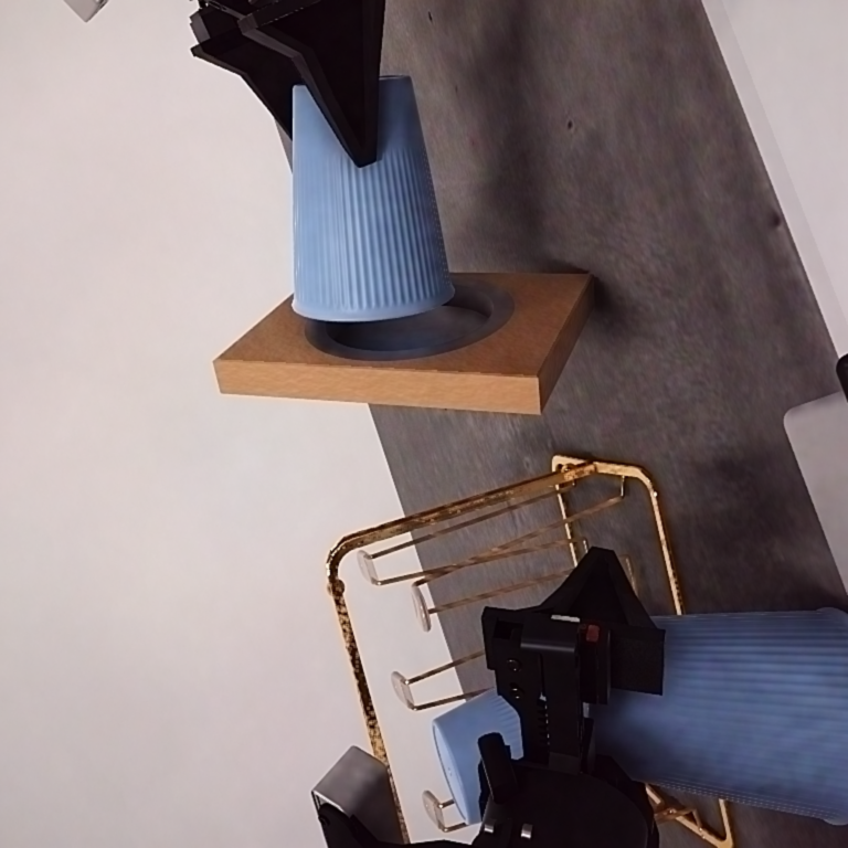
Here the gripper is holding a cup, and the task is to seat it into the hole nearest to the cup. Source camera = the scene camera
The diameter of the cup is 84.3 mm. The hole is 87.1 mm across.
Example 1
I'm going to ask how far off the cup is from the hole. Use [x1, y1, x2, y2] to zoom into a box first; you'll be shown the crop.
[80, 30, 520, 470]
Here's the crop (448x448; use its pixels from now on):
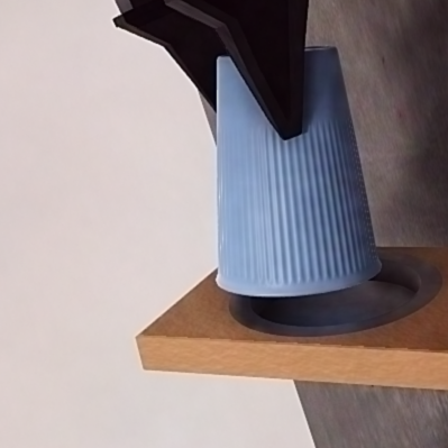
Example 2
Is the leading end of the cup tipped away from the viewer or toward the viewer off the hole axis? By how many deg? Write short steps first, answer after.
Leading end at (299, 273)
50 mm back along its center line: (289, 174)
If it were straight, that would be at (284, 177)
The difference has a component of 3.1 px away from the viewer
At about 0.56 px/mm, that's 3.1 / 0.56 = 5.5 mm
Its rear end leans asin(5.5 / 50) = 6° that way, so its leading end points toward the viewer
Final answer: toward, 6 degrees
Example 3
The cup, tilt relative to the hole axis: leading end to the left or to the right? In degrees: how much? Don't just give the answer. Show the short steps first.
Leading end at (299, 273)
50 mm back along its center line: (289, 174)
If it were straight, that would be at (284, 177)
The difference has a component of 5.8 px to the right
At about 2.05 px/mm, that's 5.8 / 2.05 = 2.8 mm
Its rear end leans asin(2.8 / 50) = 3° that way, so its leading end points to the left
Final answer: left, 3 degrees
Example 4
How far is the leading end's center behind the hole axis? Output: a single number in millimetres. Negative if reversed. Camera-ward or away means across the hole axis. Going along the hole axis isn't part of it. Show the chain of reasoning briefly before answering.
Leading end at (299, 273), hole at (335, 289)
Gap along the axis ≈ 8.1 mm
Pushed straight in, it lands at (301, 288)
Its miss has a component of 5.9 px away from the viewer
Scale that way ≈ 0.74 px/mm
Offset = 5.9 / 0.74 = 8.0 mm
Final answer: 8.0
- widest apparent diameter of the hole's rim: 172 px
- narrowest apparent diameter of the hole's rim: 65 px
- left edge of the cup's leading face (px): (216, 281)
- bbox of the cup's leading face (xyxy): [217, 253, 381, 297]
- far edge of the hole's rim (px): (329, 259)
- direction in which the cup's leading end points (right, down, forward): [0.07, 0.92, 0.38]
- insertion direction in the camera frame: [0.12, 0.87, 0.48]
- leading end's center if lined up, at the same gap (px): (332, 274)
